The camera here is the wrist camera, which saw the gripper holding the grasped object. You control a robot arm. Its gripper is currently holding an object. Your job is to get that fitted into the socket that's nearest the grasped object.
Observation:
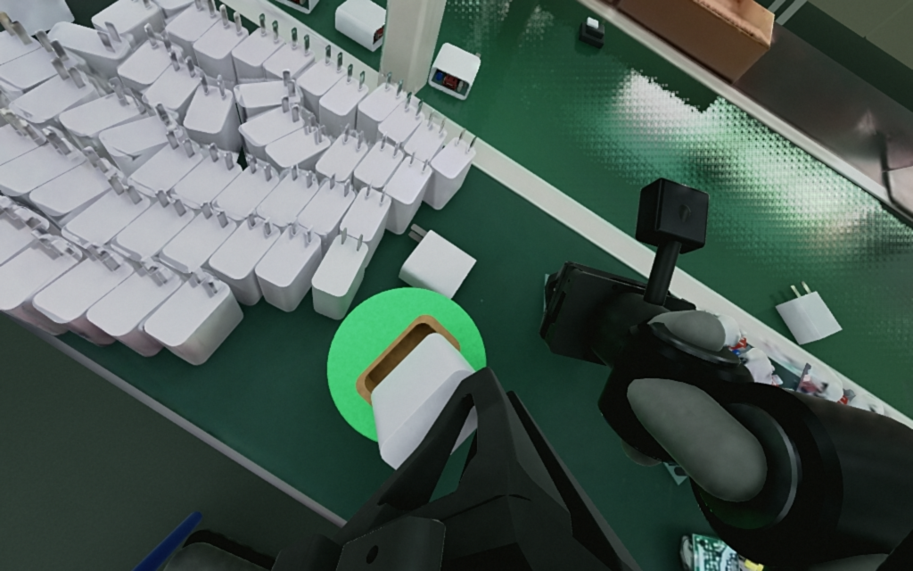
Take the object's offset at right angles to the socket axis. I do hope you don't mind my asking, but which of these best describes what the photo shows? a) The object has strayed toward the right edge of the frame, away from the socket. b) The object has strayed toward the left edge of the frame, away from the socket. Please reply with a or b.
a
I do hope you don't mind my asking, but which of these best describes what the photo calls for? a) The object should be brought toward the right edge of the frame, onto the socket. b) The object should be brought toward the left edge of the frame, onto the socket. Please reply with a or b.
b
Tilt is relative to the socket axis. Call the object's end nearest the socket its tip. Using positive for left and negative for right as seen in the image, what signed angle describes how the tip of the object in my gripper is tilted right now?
7°
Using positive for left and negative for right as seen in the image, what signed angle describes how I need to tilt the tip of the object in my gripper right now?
-7°
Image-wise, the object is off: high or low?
Low
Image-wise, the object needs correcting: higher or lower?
Higher
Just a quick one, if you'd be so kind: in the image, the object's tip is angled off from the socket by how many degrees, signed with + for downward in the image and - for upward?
-12°
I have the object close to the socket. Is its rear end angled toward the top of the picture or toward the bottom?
Bottom
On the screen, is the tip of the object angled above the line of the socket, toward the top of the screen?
Yes
